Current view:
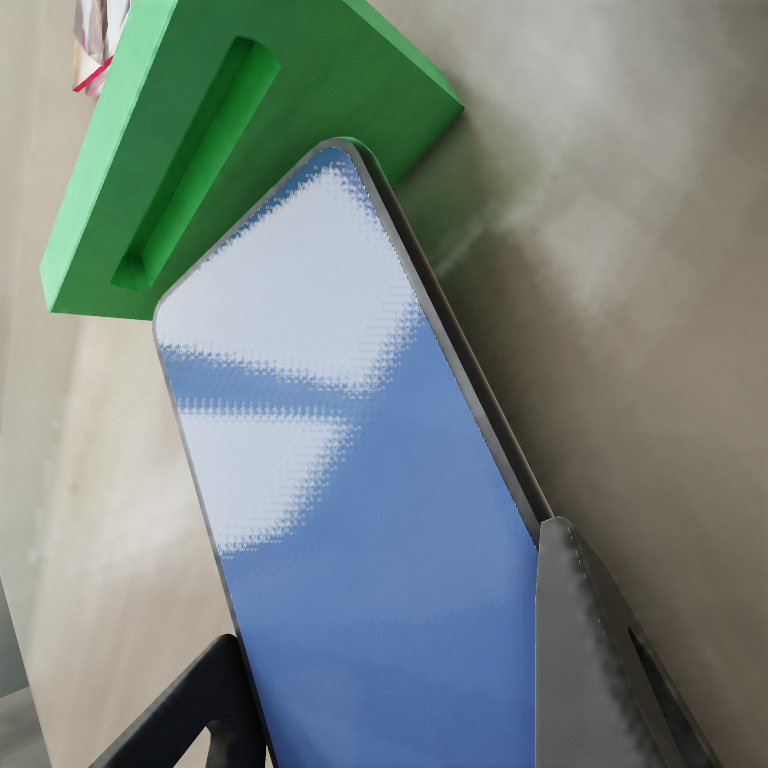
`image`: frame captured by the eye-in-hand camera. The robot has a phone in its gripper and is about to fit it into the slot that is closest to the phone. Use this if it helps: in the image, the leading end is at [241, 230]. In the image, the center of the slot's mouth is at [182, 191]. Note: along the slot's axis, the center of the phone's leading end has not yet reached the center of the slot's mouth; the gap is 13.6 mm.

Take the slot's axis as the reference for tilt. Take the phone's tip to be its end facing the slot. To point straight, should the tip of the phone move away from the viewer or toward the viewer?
away
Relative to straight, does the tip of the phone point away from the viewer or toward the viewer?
toward
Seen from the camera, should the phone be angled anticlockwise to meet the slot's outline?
Yes
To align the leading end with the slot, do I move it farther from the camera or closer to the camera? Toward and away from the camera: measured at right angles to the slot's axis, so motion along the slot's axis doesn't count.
closer
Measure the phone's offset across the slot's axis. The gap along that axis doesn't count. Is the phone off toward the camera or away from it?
away
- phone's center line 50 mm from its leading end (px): [309, 416]
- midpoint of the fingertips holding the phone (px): [376, 604]
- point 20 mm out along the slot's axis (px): [204, 255]
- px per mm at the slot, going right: 4.3
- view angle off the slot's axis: 43.8°
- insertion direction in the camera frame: [-0.39, -0.87, 0.30]
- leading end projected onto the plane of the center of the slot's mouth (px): [226, 189]
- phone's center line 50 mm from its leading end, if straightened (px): [311, 413]
